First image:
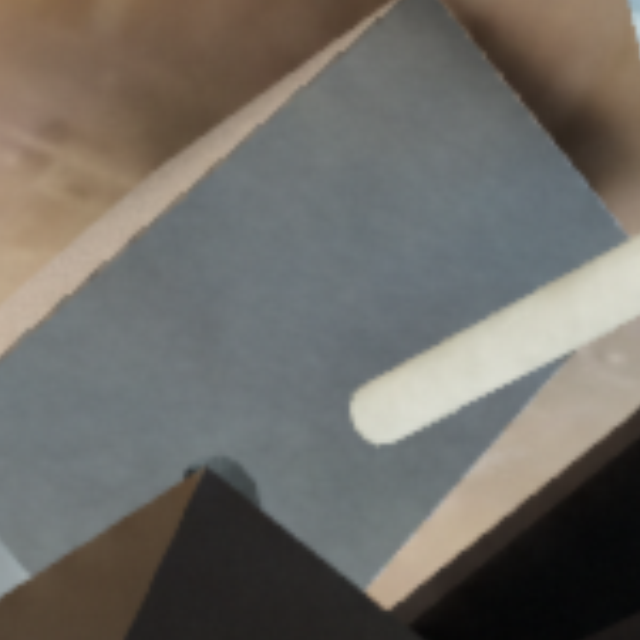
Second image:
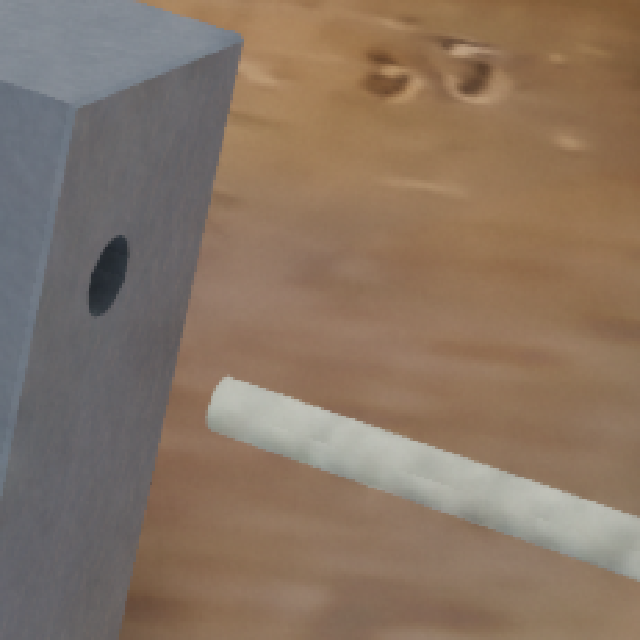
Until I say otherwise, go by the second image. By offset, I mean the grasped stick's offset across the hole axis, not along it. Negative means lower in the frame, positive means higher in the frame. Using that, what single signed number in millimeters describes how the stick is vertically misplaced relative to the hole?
-7.0 mm

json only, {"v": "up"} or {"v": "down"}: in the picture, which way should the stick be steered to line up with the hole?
{"v": "up"}

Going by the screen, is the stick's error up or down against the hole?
The error is down on the screen.

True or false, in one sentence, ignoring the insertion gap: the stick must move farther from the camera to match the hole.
False, it must not move farther from the camera.

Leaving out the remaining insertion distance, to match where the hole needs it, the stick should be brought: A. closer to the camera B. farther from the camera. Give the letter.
A

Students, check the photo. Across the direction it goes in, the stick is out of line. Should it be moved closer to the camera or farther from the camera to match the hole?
Closer
